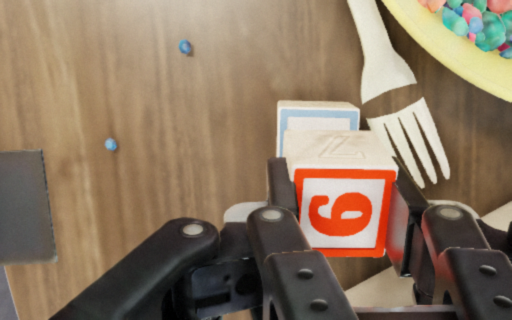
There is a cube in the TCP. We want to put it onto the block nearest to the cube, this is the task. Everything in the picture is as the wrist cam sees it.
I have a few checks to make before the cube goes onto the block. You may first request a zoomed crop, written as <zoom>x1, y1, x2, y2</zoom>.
<zoom>240, 80, 400, 240</zoom>
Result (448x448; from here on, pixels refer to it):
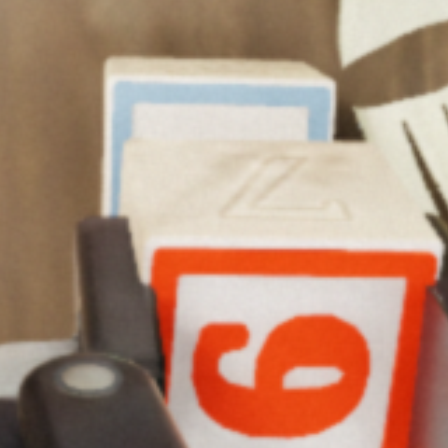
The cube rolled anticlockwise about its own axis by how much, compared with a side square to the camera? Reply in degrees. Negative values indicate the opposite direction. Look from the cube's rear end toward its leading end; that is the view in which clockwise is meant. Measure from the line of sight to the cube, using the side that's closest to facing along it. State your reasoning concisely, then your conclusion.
Across its leading end, its midline runs from x=114, y=252 to x=364, y=256
Square to the camera, that would run from x=121, y=295 to x=360, y=212
So it's rolled about 22° clockwise
Answer: -22
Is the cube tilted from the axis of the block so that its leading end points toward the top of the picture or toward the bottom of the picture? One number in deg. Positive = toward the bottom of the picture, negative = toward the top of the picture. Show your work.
Leading end at x=239, y=254
30 mm back along its center line: x=283, y=377
If it were straight, that would be at x=270, y=315
The difference has a component of 63.2 px toward the bottom of the picture
At about 9.51 px/mm, that's 63.2 / 9.51 = 6.6 mm
Its rear end leans asin(6.6 / 30) = 13° that way, so its leading end points toward the top of the picture
Answer: -13
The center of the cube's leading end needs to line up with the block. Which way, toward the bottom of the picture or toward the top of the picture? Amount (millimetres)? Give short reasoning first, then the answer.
Leading end at x=239, y=254, block at x=218, y=192
Gap along the axis ≈ 16.1 mm
Pushed straight on, it lands at x=227, y=229
Its miss has a component of 37.0 px toward the bottom of the picture
Scale that way ≈ 7.49 px/mm
Offset = 37.0 / 7.49 = 4.9 mm
Answer: Up, 4.9 mm
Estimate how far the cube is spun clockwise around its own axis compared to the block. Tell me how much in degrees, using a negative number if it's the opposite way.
+1
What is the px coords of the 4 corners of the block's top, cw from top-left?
x=112, y=81, x=333, y=85, x=322, y=301, x=106, y=296
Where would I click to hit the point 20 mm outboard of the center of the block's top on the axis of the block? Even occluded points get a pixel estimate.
x=233, y=220
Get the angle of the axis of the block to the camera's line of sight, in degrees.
11°
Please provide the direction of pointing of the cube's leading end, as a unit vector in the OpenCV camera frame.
[-0.03, -0.40, 0.92]
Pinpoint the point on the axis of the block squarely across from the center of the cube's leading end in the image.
x=230, y=214
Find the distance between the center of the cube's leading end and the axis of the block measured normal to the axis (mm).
5.1 mm
